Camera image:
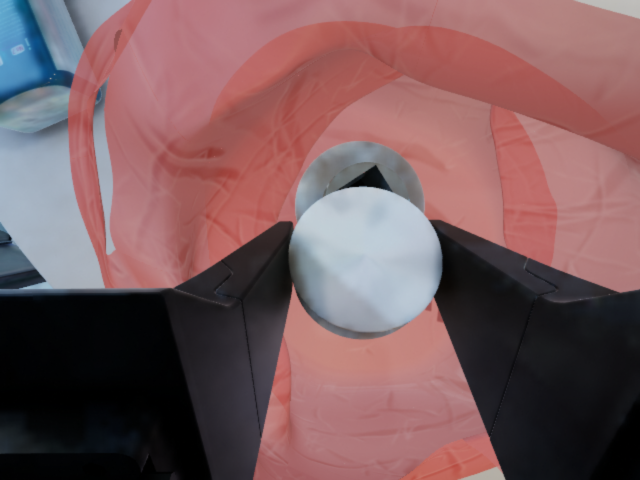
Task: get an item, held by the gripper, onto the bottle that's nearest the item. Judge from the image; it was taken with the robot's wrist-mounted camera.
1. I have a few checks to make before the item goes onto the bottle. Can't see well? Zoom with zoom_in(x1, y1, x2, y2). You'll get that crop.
zoom_in(200, 80, 520, 400)
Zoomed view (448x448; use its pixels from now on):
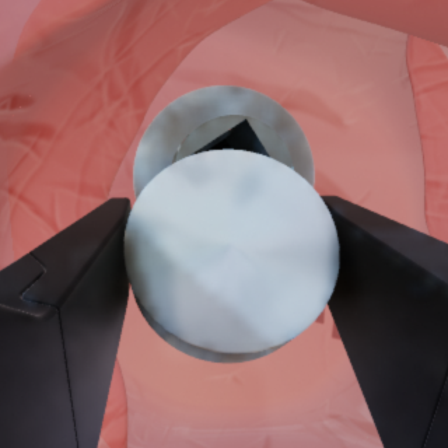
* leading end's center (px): [224, 265]
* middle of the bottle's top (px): [233, 175]
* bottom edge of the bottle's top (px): [232, 235]
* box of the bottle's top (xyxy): [173, 115, 293, 234]
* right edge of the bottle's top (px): [293, 175]
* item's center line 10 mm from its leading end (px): [229, 250]
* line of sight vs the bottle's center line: 7°
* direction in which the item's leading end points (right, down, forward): [0.01, 0.36, 0.93]
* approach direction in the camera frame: [0.01, -0.07, 1.00]

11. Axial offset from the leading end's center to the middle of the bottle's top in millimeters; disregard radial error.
Can't tell exactly when looking along the axis: roughly 19 to 34 mm. A look from the side would help.
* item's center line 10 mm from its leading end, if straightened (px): [229, 273]
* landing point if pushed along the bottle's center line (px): [214, 249]

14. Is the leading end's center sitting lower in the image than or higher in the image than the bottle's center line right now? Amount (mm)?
lower, 19.3 mm

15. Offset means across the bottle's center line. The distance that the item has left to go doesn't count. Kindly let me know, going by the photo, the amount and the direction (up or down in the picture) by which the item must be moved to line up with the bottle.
Up, 19.3 mm

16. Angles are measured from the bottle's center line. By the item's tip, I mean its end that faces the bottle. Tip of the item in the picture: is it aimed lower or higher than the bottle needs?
lower

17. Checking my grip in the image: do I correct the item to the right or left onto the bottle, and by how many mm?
Right, 4.9 mm

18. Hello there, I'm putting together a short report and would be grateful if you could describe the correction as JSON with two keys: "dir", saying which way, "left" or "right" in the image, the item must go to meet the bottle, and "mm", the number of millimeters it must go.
{"dir": "right", "mm": 4.9}
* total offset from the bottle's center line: 20.0 mm
